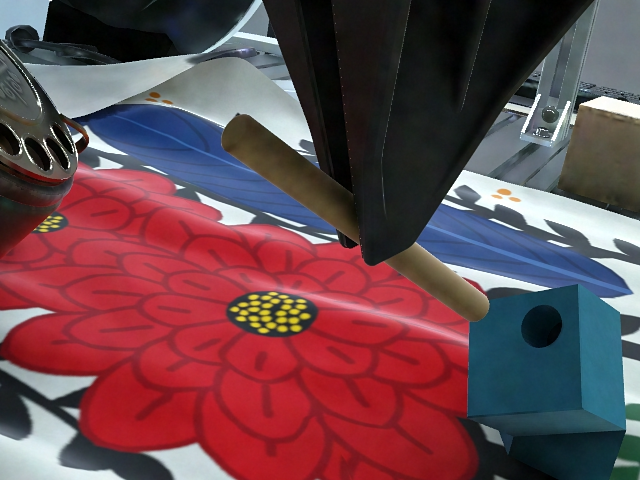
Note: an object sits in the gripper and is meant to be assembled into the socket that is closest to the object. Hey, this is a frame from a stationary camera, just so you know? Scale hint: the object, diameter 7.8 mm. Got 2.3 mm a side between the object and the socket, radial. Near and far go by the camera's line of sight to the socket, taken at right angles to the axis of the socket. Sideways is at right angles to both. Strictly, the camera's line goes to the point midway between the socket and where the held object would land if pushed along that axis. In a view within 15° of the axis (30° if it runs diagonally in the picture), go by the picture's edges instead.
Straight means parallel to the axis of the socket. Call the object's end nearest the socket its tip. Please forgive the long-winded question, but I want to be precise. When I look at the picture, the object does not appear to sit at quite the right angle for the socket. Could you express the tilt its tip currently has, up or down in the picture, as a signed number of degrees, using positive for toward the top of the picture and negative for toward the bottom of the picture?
-4.2°

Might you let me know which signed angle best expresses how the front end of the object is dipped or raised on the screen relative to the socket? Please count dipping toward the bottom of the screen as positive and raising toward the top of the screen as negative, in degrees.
+4.2°

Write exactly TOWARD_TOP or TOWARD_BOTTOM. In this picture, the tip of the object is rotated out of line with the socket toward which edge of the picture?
TOWARD_BOTTOM

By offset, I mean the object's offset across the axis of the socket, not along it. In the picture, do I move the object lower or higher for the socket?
Move it higher in the picture.

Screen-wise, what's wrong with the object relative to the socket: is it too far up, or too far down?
It's too far down on the screen.
